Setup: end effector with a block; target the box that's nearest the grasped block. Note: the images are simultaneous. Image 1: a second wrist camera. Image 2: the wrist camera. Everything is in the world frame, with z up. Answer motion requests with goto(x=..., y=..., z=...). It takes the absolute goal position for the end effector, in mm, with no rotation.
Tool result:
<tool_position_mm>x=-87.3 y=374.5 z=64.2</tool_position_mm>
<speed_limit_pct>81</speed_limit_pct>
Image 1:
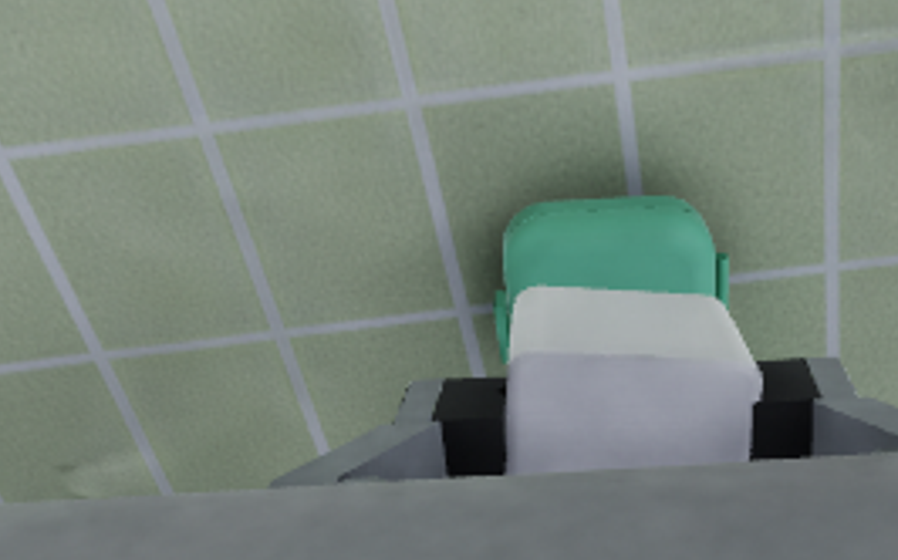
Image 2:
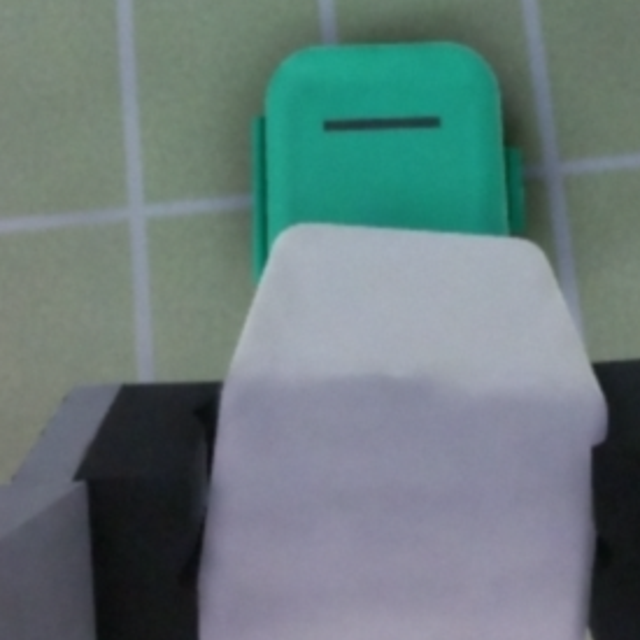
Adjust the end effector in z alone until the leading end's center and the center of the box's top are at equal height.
goto(x=-87.3, y=374.5, z=31.9)
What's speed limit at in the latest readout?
81%
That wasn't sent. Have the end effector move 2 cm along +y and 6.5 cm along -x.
goto(x=-152.3, y=394.5, z=64.2)
